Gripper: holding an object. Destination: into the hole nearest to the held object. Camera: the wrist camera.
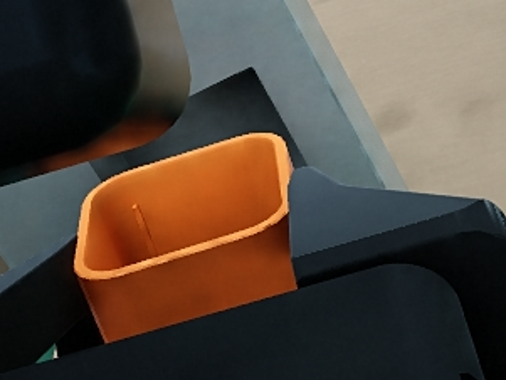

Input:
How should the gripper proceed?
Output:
Tilt the object's rear end 4° to the far side, pivoting on its leading end. Turn it 10° counterclockwise, as seen from its rear end. Move the object 2.1 mm to the far side. Then slide it straight in.
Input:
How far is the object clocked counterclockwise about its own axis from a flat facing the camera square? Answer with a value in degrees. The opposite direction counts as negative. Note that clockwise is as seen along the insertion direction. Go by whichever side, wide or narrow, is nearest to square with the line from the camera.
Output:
+16
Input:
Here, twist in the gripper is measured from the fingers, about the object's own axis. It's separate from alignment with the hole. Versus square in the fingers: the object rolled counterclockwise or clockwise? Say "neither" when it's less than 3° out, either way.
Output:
neither
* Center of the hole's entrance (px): (215, 190)
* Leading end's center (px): (217, 248)
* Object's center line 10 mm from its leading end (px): (219, 279)
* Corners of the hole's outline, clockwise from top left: (80, 149), (251, 65), (345, 229), (181, 305)
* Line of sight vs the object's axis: 28°
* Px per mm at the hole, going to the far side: 5.0
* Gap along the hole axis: 22.1 mm
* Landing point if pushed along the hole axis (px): (214, 179)
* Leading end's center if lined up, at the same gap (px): (218, 259)
